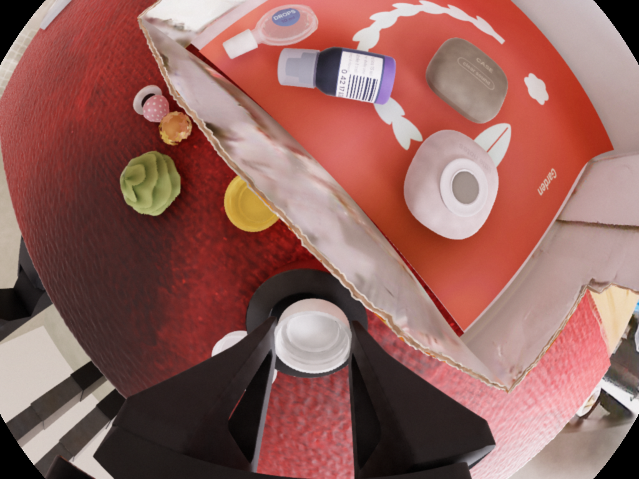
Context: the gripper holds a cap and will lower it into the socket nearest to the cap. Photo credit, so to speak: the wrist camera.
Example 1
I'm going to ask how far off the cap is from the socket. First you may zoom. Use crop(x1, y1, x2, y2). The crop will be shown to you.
crop(250, 220, 430, 400)
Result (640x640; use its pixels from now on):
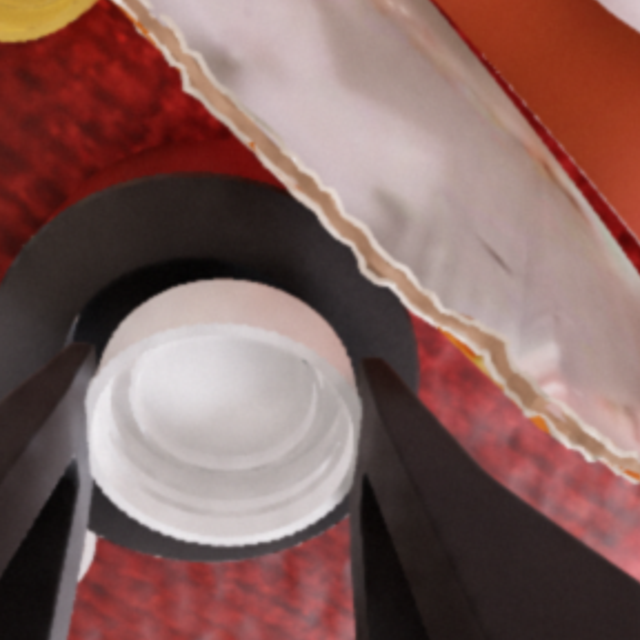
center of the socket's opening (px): [197, 388]
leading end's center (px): [226, 383]
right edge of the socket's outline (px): [336, 404]
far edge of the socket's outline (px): [183, 502]
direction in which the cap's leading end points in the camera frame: [0.02, -0.24, 0.97]
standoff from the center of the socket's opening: 3.0 mm
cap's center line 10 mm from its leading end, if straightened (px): [223, 417]
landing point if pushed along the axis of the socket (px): [227, 374]

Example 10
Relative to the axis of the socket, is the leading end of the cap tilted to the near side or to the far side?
near side

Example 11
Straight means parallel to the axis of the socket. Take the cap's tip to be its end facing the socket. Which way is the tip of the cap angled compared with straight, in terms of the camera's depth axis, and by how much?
Toward the camera, 9°

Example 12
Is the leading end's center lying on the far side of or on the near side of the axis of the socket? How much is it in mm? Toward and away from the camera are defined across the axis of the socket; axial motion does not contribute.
2.9 mm to the near side

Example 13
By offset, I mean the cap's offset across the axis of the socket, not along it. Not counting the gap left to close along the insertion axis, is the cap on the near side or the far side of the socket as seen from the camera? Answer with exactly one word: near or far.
near

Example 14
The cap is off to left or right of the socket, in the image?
Right

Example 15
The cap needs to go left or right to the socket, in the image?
Left
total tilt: 9°
